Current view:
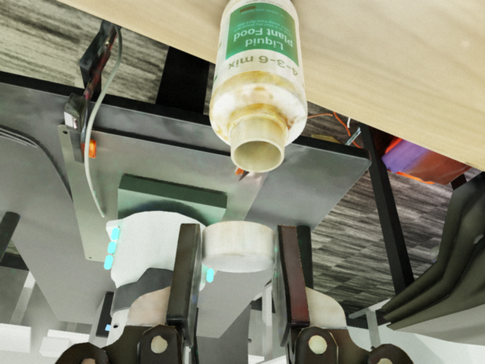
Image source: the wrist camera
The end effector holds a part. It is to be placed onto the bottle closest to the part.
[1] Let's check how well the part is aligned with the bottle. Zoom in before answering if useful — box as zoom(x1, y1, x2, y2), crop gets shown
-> zoom(120, 90, 340, 310)
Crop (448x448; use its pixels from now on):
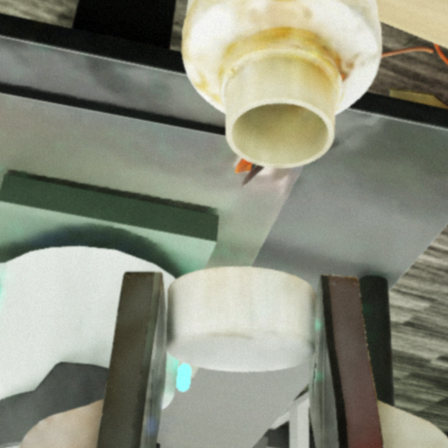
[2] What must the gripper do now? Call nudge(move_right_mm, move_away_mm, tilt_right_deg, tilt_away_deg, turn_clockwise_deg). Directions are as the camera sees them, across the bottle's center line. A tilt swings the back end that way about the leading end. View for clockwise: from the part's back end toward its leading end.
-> nudge(6.5, -9.3, -1, -8, 0)
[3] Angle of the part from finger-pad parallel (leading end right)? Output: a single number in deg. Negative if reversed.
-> 1
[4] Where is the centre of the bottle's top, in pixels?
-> [279, 136]
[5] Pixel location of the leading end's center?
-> [241, 292]
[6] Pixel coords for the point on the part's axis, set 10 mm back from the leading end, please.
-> [240, 346]
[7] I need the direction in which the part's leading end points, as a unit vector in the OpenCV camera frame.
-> [0.02, -0.88, 0.47]
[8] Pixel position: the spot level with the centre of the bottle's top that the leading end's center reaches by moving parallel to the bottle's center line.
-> [246, 164]
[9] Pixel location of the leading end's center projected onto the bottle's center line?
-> [279, 268]
